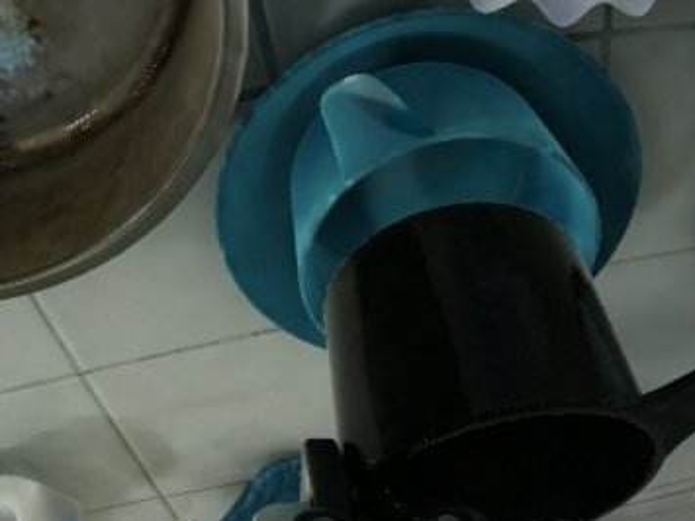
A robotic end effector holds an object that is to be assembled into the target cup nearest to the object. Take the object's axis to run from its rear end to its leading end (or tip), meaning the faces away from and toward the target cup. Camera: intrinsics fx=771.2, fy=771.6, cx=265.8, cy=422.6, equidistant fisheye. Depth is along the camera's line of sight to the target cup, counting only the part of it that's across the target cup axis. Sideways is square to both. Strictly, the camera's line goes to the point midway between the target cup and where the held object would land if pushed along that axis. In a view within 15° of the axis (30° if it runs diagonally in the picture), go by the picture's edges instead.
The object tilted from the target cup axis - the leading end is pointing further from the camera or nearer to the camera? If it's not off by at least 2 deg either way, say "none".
nearer

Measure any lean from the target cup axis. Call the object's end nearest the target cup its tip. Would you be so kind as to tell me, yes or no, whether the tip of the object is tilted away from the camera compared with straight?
No

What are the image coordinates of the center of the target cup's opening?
[455, 266]

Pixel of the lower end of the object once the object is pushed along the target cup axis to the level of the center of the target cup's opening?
[433, 237]

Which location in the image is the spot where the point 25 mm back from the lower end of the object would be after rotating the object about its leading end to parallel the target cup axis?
[477, 361]

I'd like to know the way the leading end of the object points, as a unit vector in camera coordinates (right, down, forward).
[-0.08, -0.86, 0.51]

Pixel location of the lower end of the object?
[452, 290]

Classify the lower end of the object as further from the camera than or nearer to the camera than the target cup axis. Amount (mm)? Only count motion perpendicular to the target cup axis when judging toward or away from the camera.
14 mm nearer

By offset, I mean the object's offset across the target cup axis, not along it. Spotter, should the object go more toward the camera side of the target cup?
No

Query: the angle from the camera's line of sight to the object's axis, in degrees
52

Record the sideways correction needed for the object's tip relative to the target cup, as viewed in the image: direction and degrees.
Left, 3°

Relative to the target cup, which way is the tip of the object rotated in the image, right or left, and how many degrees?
Right, 3 degrees

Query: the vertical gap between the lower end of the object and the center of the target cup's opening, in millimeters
22
